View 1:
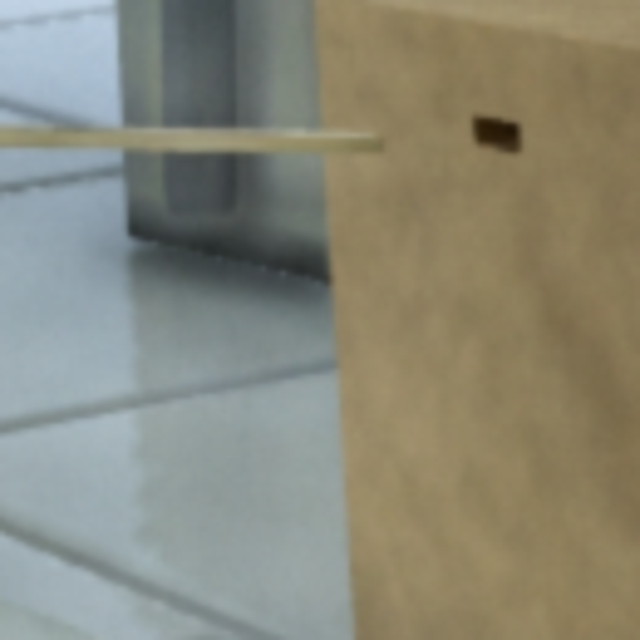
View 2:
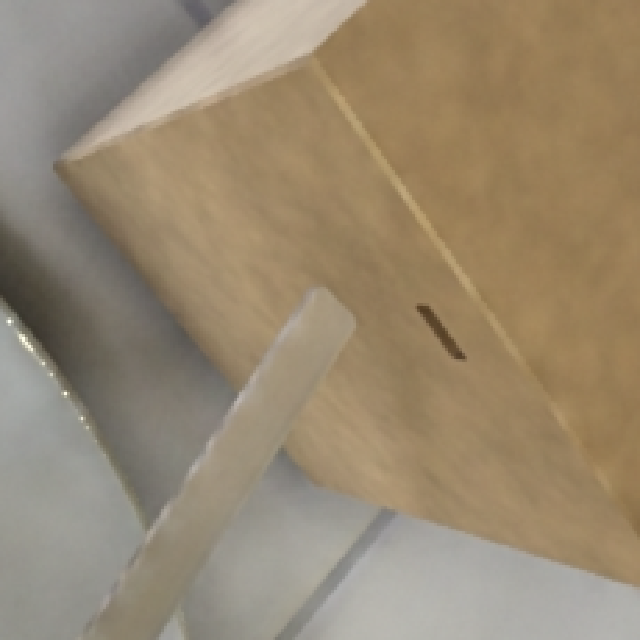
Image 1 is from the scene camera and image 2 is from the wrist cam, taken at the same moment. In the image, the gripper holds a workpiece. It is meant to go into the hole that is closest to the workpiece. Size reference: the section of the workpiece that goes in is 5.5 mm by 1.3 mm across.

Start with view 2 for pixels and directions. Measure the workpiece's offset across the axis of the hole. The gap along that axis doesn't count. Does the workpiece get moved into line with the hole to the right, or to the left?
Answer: right
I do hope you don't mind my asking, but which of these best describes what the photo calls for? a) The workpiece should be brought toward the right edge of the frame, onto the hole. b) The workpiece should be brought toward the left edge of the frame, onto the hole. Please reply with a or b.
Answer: a
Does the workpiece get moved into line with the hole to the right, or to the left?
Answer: right
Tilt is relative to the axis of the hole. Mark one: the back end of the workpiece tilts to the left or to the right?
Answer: right
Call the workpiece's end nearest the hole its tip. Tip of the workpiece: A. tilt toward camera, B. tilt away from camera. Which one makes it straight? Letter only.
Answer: A
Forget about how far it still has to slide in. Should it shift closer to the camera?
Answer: No
